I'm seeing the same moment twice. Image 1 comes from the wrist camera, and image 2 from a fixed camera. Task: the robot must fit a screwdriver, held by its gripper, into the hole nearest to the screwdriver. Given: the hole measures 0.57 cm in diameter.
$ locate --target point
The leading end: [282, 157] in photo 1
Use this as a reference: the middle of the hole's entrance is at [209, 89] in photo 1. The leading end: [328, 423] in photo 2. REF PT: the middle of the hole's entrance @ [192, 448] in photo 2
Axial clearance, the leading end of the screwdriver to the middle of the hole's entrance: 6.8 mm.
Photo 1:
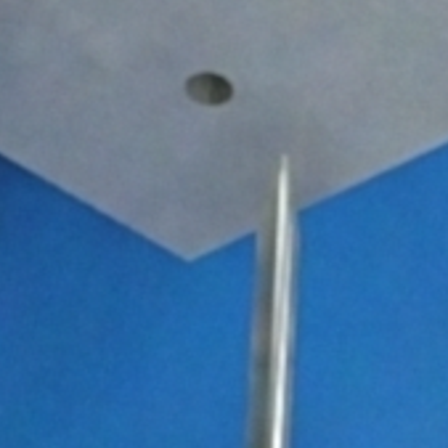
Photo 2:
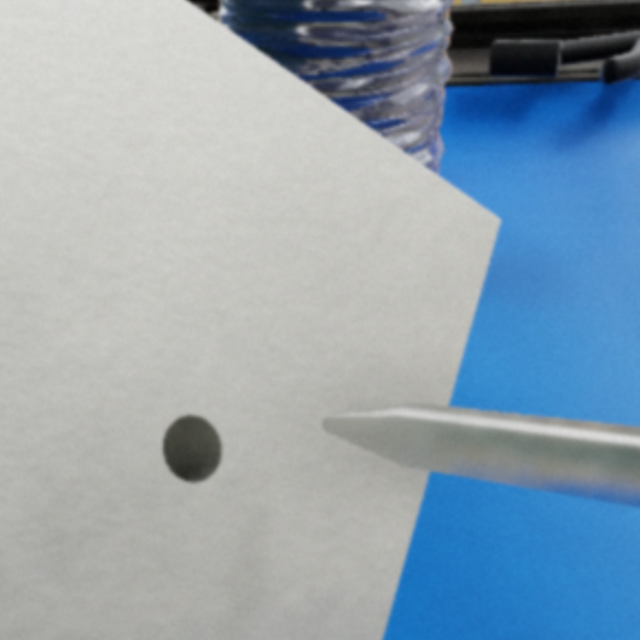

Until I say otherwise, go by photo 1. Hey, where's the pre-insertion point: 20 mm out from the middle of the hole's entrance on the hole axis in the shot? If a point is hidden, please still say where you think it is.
[199, 246]

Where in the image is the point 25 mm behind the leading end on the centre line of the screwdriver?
[269, 373]

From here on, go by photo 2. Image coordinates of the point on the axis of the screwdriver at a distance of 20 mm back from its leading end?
[536, 452]

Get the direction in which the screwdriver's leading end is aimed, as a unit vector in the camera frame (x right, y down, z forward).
[-0.51, -0.16, 0.85]

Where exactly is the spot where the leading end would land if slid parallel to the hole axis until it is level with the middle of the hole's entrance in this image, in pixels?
[279, 431]

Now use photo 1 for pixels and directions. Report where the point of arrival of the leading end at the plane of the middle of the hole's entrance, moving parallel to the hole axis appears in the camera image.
[284, 106]

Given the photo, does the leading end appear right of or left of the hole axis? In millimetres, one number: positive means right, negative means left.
8.8

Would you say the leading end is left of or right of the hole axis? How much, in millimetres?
Right, 8.8 mm

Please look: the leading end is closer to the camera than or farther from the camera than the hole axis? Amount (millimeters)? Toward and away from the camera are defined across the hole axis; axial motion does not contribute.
Farther, 1.8 mm

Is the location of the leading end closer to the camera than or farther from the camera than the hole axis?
Farther

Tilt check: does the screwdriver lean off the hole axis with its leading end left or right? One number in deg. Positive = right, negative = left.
0

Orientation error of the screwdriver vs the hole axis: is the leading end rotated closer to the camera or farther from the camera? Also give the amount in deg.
Closer, 12°

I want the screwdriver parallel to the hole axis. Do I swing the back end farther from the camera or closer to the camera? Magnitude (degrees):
Closer, 12°

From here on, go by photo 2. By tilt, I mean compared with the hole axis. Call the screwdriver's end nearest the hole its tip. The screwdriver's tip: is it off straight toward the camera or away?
Toward, by 3°.

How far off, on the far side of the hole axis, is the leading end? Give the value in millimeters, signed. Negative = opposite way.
9.0

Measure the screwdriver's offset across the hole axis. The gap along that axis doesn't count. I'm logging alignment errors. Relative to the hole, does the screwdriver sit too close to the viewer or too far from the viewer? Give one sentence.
It sits too far from the viewer.
